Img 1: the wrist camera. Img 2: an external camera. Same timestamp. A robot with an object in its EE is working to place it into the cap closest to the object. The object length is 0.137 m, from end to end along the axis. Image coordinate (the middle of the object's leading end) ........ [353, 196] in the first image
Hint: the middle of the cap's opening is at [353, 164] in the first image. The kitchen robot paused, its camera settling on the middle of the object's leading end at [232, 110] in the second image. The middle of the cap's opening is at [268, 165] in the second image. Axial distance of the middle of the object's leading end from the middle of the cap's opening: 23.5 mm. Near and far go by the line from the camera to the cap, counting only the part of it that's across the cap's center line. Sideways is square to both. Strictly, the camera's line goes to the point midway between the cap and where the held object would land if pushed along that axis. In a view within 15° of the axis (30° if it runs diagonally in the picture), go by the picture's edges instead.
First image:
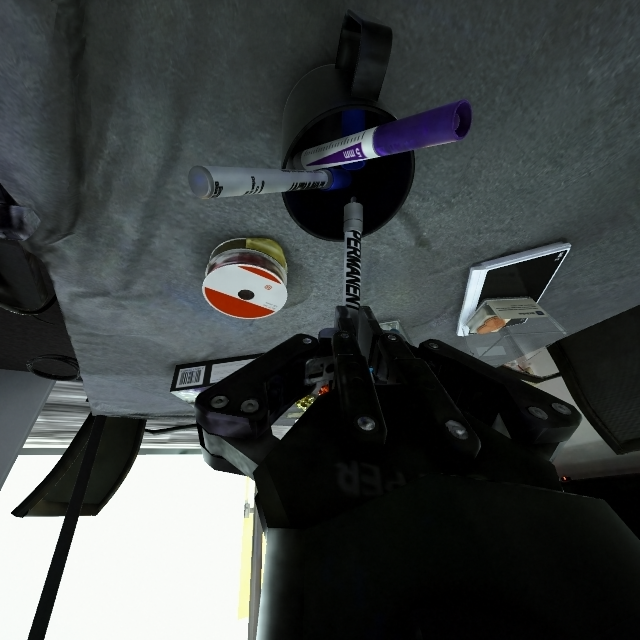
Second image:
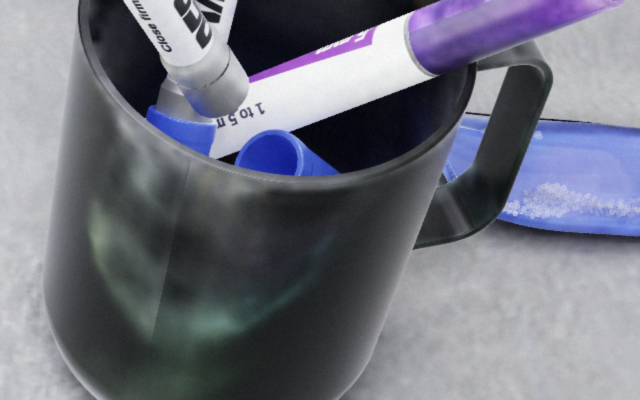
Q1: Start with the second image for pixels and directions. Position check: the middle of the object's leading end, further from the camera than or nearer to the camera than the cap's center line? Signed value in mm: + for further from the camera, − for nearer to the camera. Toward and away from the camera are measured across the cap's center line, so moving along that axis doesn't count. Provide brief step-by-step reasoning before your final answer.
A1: The second image: leading end at [232, 110], cap at [268, 165]
The first image: leading end at [353, 196], cap at [353, 164]
Let g be the gap along the axis, d the offset away from the second image's camera, and s the offset downward in the second image
s ≈ -5.0 mm
In the second image it looks 12.5 mm out along the axis: 0.57 g + 0.82 d + 0.01 s = 12.5
In the first image it looks 19.2 mm out along the axis: 0.91 g + 0.04 d + 0.42 s = 19.2
Solving: g = 23.5 mm, d = -1.0 mm
So: -1.0

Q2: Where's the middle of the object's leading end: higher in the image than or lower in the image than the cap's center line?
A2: Higher
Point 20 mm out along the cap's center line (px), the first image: [353, 194]
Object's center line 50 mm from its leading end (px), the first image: [352, 267]
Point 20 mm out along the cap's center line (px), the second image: [223, 133]
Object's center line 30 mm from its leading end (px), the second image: [180, 32]
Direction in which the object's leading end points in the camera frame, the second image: [0.31, 0.48, 0.82]
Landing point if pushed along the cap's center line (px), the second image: [284, 149]
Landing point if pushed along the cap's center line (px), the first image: [353, 161]
